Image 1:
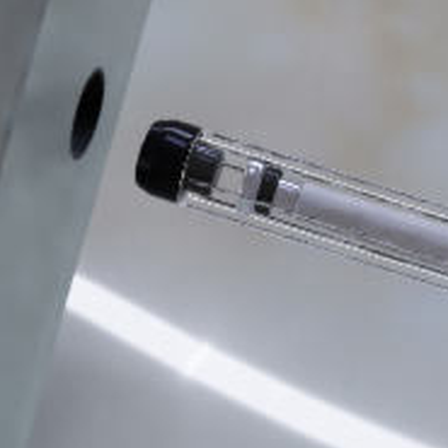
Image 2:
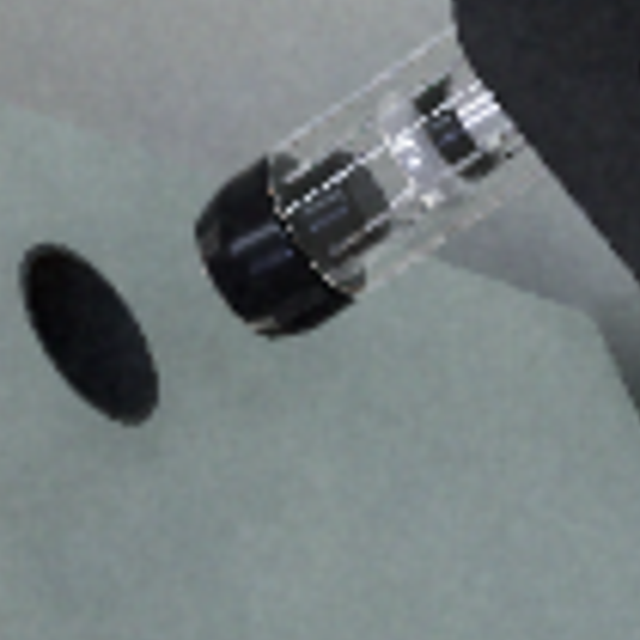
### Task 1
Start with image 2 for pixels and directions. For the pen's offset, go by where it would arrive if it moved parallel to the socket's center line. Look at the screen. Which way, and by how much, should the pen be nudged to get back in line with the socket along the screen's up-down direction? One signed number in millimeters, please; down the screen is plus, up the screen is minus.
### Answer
-2.0 mm
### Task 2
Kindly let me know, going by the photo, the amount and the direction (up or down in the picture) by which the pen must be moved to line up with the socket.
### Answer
Up, 2.0 mm
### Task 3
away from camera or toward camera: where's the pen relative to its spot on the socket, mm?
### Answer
away from camera, 1.5 mm
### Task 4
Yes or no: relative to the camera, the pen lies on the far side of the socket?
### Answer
Yes
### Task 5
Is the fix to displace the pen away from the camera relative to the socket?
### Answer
No
